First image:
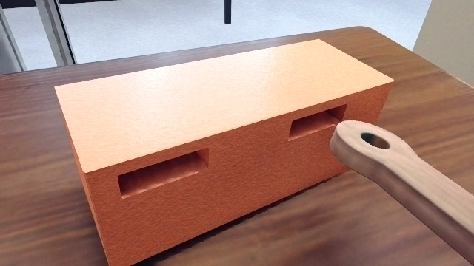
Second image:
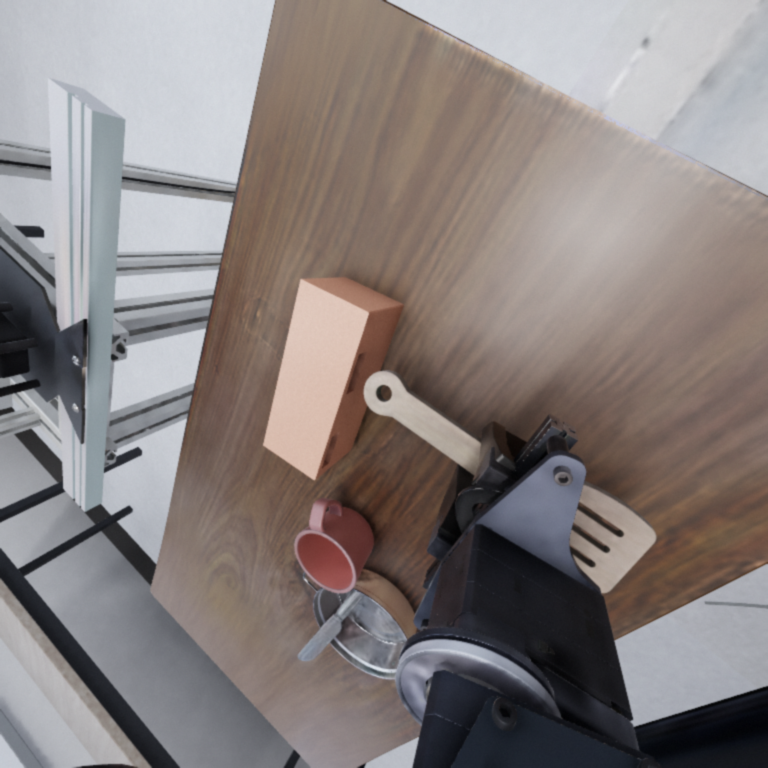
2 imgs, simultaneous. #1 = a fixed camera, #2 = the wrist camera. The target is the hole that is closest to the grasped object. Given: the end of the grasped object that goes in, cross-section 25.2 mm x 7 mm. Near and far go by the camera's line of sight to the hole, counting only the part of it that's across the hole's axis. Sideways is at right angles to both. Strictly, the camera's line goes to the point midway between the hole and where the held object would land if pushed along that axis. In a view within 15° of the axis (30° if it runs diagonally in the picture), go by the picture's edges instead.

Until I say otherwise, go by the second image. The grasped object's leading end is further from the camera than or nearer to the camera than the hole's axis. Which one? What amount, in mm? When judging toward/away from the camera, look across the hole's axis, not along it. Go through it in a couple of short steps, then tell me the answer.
The second image: leading end at [368, 380], hole at [356, 373]
The first image: leading end at [344, 128], hole at [318, 121]
Let g be the gap along the axis, d the offset away from the second image's camera, and s the offset downward in the second image
s ≈ 0.2 mm
In the second image it looks 8.4 mm out along the axis: 0.93 g + 0.36 d = 8.4
In the first image it looks -3.7 mm across the axis (down is positive): 0.98 d + 0.22 s = -3.7
Solving: g = 10.5 mm, d = -3.8 mm
=> Nearer, 3.8 mm

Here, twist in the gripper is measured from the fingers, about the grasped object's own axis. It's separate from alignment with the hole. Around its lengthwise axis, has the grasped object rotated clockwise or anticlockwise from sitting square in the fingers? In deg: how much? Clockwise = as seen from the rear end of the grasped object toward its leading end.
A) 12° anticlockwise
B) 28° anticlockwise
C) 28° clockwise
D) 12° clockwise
D

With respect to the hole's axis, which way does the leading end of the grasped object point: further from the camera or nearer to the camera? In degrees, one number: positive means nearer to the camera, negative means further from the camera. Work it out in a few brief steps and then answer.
If it were straight, the grasped object would be seen about 71° from end-on
It's seen about 71° from end-on
Its rear end leans 71 - 71 = 0°
=> 0

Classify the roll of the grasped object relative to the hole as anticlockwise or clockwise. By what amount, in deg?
Clockwise, 11°

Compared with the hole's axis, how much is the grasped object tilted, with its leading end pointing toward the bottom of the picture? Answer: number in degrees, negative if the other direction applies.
-6

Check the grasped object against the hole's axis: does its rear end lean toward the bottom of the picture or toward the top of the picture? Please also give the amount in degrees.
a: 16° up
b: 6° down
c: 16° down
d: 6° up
b
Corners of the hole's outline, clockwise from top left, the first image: [292, 120], [347, 103], [341, 122], [287, 141]
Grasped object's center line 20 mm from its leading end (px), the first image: [388, 162]
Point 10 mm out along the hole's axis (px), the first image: [337, 136]
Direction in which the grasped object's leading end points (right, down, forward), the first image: [-0.45, -0.53, 0.72]
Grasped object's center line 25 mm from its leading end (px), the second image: [403, 405]
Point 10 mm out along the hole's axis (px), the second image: [370, 381]
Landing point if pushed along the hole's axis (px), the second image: [353, 372]
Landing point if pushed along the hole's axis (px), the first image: [323, 113]

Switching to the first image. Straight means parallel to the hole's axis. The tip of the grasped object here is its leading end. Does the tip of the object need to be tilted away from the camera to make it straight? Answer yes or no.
no

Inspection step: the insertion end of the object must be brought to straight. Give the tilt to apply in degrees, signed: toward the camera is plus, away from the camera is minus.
6°
